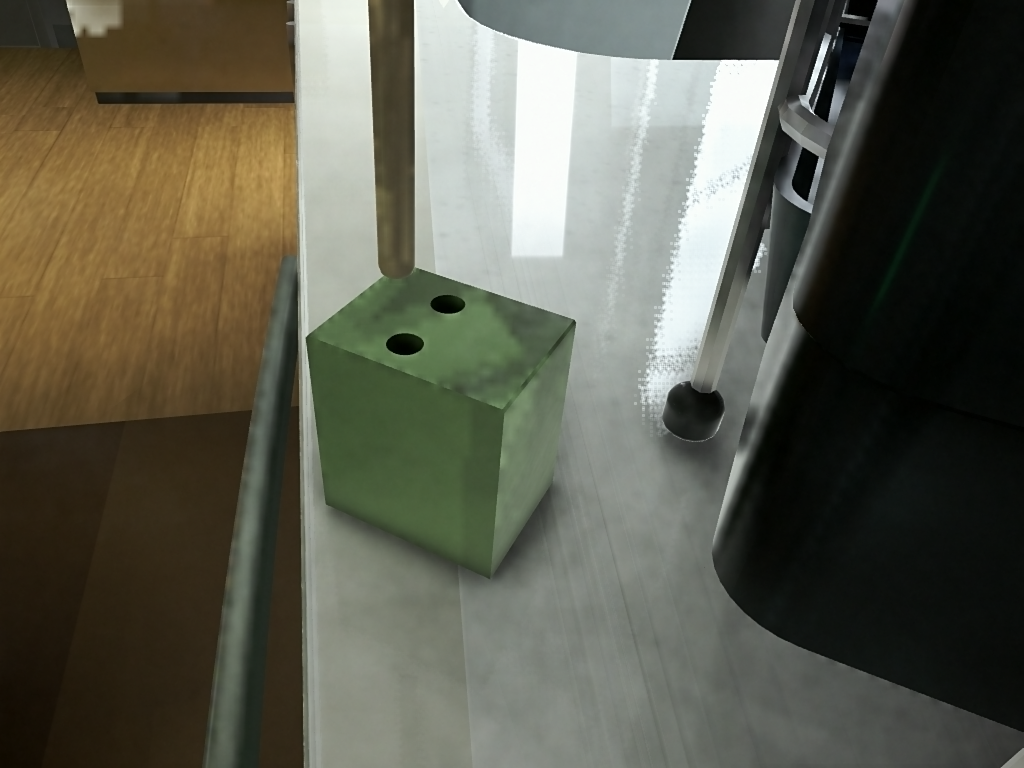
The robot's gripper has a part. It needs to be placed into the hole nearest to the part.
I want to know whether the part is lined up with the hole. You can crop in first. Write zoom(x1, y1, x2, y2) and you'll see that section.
zoom(190, 80, 560, 450)
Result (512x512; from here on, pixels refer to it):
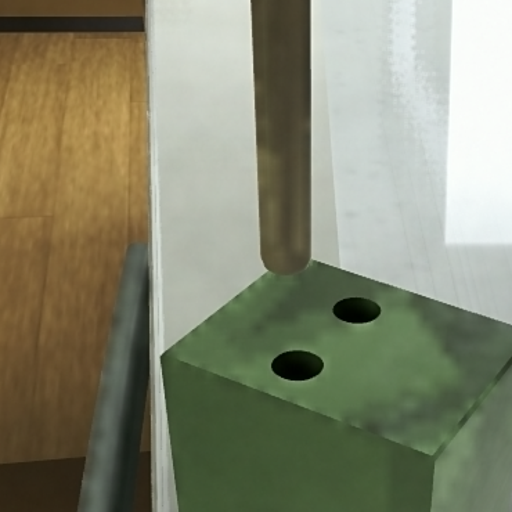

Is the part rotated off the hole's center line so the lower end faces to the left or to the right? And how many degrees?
Left, 0.6 degrees

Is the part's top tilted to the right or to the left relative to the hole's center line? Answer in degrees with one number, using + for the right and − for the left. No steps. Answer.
0.6

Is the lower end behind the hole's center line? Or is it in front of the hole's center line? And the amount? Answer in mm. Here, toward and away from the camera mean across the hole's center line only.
In front, 3.8 mm

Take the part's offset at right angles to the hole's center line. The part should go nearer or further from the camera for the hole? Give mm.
Further, 3.8 mm.
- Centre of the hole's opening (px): (297, 365)
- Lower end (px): (286, 267)
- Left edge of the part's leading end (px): (261, 267)
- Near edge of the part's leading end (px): (286, 280)
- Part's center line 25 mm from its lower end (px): (282, 52)
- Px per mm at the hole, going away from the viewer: 4.6
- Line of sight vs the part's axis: 58.9 degrees
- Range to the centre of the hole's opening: 13.8 cm
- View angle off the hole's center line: 53.8 degrees
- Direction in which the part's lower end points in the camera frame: [-0.08, 0.77, 0.63]
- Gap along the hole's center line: 16.8 mm
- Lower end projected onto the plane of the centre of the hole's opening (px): (289, 383)
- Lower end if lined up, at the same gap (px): (295, 250)
